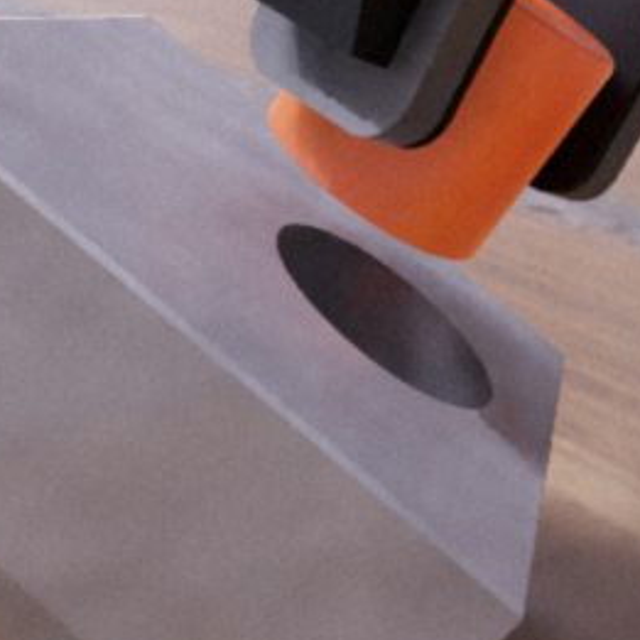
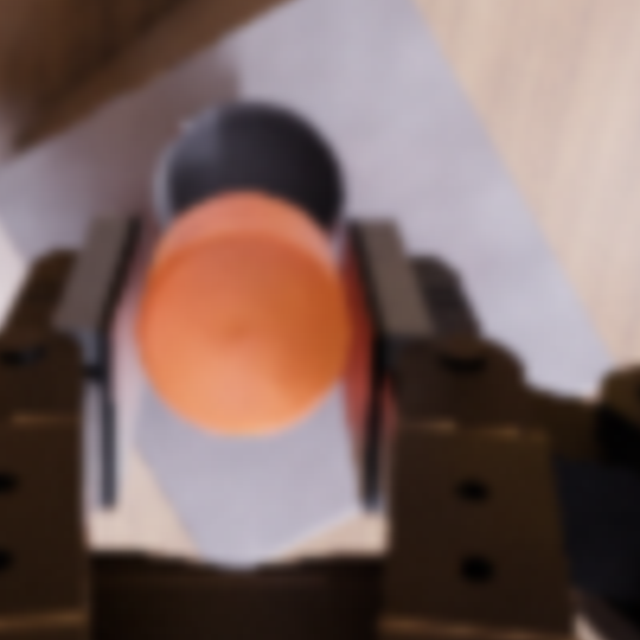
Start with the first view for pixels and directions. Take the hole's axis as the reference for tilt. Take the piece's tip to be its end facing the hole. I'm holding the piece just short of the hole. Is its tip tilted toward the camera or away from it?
Away from the camera.

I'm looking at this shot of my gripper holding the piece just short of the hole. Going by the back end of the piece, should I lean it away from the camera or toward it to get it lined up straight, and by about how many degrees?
Away from the camera, 3°

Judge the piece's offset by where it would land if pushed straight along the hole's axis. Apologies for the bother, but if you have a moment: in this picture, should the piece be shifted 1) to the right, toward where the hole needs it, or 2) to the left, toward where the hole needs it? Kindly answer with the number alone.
1

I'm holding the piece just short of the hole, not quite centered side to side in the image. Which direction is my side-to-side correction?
Rightward.

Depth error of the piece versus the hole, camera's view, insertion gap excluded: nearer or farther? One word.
farther

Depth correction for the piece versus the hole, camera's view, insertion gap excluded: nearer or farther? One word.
nearer

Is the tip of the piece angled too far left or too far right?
Too far right
